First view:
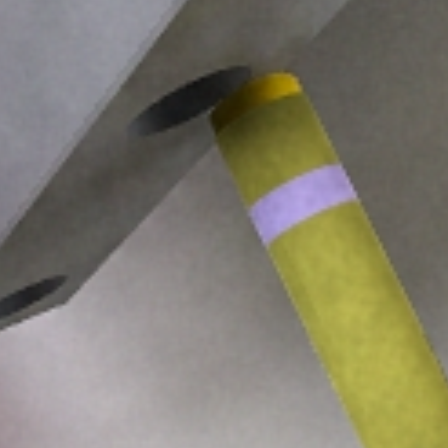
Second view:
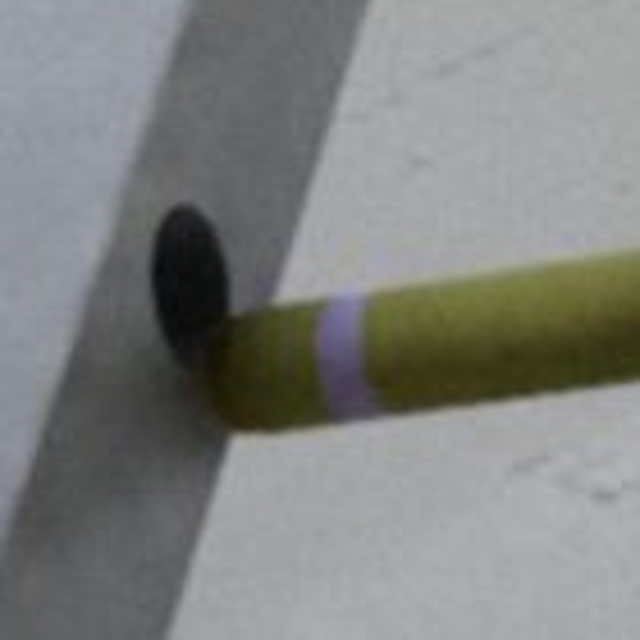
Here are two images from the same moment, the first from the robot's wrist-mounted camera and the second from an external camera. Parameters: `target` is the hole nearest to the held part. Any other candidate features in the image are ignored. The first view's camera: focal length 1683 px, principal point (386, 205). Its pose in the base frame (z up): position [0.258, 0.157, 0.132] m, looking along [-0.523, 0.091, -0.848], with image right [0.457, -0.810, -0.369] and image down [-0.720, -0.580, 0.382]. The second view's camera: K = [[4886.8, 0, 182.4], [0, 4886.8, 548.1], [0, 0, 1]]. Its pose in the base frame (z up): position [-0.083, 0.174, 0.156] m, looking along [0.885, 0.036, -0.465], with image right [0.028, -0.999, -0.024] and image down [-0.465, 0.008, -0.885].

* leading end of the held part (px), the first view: (249, 94)
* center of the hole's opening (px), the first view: (188, 102)
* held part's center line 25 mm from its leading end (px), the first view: (394, 390)
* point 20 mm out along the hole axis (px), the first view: (314, 344)
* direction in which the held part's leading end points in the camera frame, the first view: [-0.44, -0.88, 0.15]
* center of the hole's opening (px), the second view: (191, 287)
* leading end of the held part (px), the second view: (230, 376)
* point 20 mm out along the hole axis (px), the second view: (485, 251)
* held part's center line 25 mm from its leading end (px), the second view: (594, 322)
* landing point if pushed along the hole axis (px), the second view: (223, 377)
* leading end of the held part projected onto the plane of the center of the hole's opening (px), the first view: (246, 88)
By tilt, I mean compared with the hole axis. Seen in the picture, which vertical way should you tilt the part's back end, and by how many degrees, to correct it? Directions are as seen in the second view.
Down, 2°
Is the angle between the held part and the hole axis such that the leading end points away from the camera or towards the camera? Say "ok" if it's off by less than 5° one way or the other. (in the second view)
ok
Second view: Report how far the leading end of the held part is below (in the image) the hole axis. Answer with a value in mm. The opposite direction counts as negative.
5.8
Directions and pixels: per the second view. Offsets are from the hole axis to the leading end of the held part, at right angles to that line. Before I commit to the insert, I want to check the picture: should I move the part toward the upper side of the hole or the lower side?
Move it toward the upper side in the picture.
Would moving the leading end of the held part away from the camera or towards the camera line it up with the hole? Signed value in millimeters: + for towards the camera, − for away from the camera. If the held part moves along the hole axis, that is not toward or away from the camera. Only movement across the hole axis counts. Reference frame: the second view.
3.0
